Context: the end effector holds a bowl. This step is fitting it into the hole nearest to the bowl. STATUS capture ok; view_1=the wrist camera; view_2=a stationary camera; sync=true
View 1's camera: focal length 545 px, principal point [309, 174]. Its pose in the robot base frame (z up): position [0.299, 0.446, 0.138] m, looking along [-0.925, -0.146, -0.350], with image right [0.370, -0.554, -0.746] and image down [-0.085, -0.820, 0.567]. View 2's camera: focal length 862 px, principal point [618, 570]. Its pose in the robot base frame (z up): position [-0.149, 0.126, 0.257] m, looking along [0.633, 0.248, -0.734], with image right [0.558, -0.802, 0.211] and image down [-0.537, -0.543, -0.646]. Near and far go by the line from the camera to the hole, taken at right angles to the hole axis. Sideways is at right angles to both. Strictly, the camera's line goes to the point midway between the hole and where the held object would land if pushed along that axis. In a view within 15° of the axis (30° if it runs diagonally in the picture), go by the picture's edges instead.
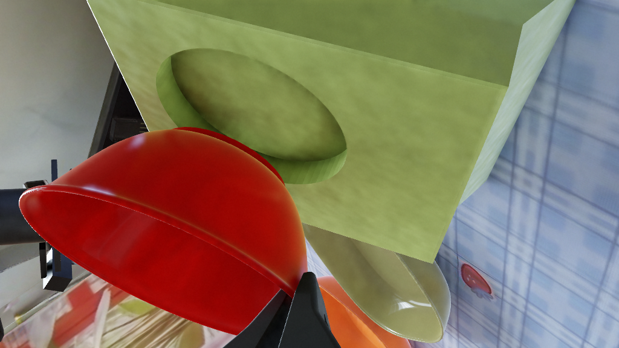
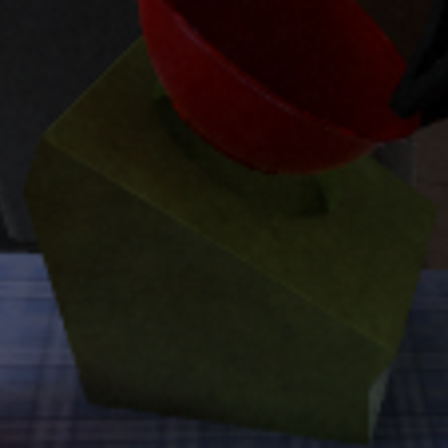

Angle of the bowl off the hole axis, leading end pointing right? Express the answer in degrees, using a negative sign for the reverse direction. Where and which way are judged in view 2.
-1

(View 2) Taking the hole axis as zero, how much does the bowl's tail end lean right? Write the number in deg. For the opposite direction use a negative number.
1

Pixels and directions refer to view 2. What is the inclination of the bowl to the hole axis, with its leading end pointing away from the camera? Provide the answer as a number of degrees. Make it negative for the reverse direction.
0

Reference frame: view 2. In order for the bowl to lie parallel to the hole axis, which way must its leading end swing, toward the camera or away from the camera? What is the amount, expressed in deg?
0°

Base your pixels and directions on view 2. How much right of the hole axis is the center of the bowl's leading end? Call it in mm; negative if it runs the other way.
-8.3

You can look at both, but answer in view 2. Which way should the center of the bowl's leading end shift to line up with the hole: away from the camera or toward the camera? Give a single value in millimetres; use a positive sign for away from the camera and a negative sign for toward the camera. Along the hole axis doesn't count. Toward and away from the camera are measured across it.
15.0

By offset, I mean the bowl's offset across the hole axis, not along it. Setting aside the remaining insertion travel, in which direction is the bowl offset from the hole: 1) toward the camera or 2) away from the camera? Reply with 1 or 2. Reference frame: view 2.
1
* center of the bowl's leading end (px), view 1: [223, 170]
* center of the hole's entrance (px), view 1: [249, 125]
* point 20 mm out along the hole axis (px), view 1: [228, 166]
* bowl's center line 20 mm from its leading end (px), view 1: [201, 212]
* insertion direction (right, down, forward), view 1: [0.34, -0.81, 0.48]
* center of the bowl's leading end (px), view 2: [238, 121]
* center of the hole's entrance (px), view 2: [253, 144]
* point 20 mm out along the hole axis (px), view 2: [272, 107]
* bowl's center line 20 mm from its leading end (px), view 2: [259, 80]
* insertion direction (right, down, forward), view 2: [-0.65, 0.49, 0.59]
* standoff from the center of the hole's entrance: 14.5 mm
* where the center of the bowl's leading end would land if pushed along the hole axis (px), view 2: [225, 149]
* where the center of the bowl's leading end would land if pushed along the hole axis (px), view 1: [237, 142]

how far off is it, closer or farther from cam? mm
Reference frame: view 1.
farther, 17.1 mm

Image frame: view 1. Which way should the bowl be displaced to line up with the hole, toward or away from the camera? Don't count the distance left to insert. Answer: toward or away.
toward
